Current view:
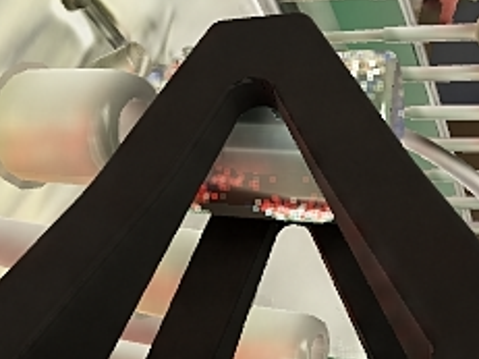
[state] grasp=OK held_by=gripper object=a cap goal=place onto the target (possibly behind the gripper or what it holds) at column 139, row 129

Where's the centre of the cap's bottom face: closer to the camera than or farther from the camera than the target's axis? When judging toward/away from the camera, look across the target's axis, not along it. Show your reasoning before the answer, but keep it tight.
Leading end at (186, 129), target at (139, 129)
Gap along the axis ≈ 13.3 mm
Pushed straight on, it lands at (119, 126)
Its miss has a component of 19.9 px closer to the camera
Scale that way ≈ 3.66 px/mm
Offset = 19.9 / 3.66 = 5.4 mm
Answer: closer
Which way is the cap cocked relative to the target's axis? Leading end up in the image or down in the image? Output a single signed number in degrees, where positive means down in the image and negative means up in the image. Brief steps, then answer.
Leading end at (186, 129)
30 mm back along its center line: (381, 138)
If it were straight, that would be at (370, 137)
The difference has a component of 0.2 px up in the image
At about 7.08 px/mm, that's 0.2 / 7.08 = 0.0 mm
Its back end leans asin(0.0 / 30) = 0° that way
Answer: 0
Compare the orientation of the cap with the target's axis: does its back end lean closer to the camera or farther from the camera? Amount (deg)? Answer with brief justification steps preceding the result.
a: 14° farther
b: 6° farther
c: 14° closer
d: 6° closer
If it were straight, the cap would be seen about 56° from end-on
It's seen about 70° from end-on
Its back end leans 70 - 56 = 14° farther from the camera, so its leading end points closer to the camera
Answer: a
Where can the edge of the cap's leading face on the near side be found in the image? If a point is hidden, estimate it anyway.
(154, 127)
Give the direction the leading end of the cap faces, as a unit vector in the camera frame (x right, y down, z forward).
[-0.98, -0.04, 0.20]
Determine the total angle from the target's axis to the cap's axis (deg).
13
